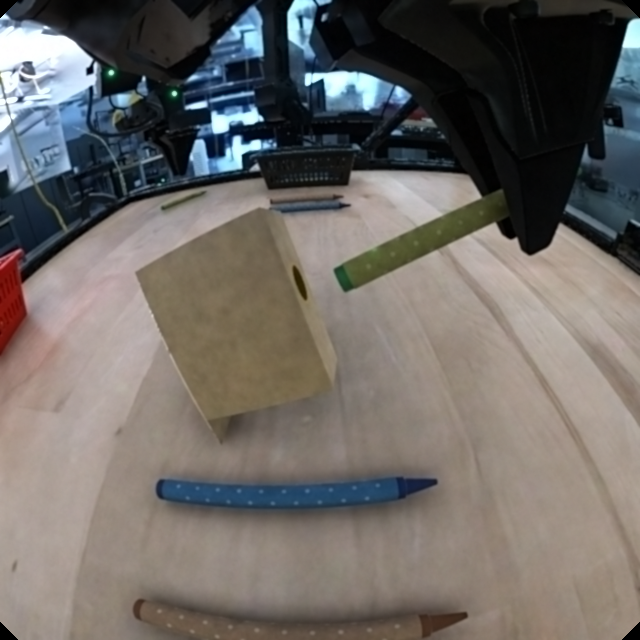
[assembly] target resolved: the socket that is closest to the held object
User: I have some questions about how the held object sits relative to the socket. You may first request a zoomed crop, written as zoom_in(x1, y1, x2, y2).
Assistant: zoom_in(280, 180, 500, 400)
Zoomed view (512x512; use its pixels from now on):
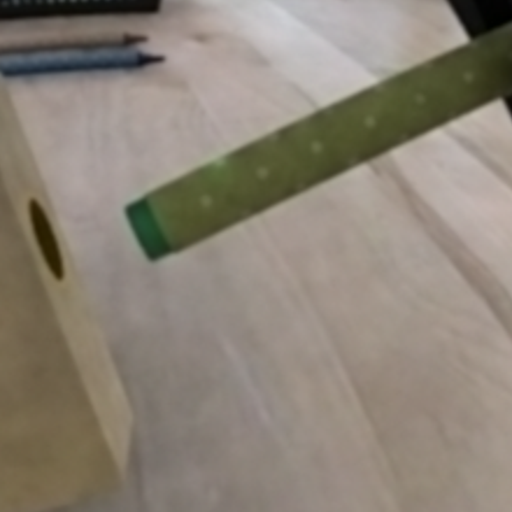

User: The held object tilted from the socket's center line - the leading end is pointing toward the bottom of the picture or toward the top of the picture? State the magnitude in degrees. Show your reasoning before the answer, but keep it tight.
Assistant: Leading end at (137, 235)
30 mm back along its center line: (361, 127)
If it were straight, that would be at (375, 156)
The difference has a component of 32.3 px toward the top of the picture
At about 8.47 px/mm, that's 32.3 / 8.47 = 3.8 mm
Its back end leans asin(3.8 / 30) = 7° that way, so its leading end points toward the bottom of the picture
=> Down, 7°

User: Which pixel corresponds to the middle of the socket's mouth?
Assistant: (46, 239)

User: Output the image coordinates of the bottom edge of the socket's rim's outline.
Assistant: (61, 281)

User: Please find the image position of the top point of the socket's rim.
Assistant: (32, 197)

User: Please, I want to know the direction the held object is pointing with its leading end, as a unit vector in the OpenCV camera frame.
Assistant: [-0.88, 0.43, 0.19]

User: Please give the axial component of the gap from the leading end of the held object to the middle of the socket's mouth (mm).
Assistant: 10.7 mm

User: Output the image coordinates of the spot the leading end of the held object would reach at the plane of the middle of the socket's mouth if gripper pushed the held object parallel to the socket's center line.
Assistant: (53, 264)

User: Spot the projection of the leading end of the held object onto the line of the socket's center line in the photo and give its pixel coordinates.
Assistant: (129, 210)
